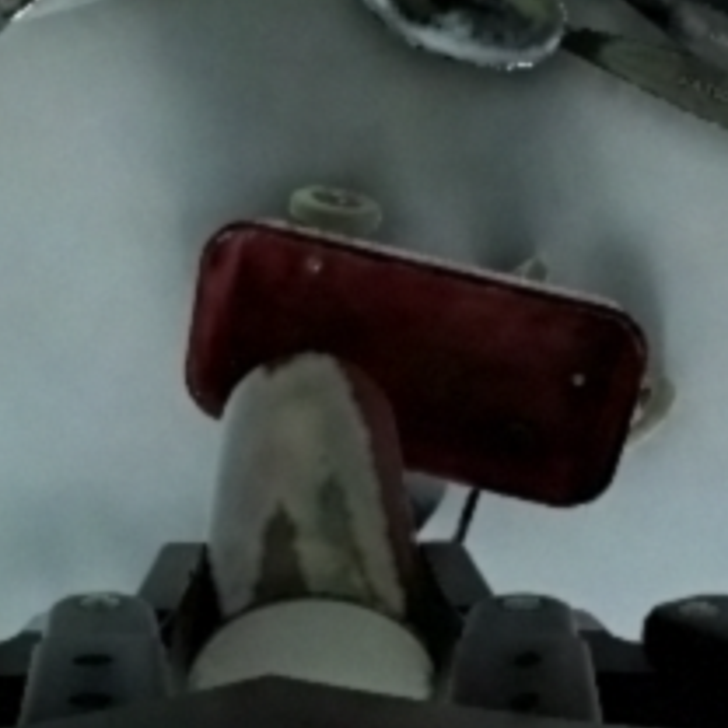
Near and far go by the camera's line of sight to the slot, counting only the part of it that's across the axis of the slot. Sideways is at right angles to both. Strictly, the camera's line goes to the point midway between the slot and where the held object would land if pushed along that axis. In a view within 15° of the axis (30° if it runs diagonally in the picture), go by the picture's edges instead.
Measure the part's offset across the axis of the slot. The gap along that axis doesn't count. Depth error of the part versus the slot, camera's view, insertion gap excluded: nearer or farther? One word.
farther

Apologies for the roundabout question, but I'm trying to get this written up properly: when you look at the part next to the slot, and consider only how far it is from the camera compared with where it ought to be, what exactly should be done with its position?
Move it closer to the camera

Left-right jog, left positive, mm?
-12.7 mm

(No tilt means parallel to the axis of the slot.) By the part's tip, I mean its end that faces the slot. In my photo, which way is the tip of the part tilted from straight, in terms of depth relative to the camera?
Away from the camera

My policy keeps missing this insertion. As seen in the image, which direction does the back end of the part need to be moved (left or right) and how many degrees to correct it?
Left, 13 degrees

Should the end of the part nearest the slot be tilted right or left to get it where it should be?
right
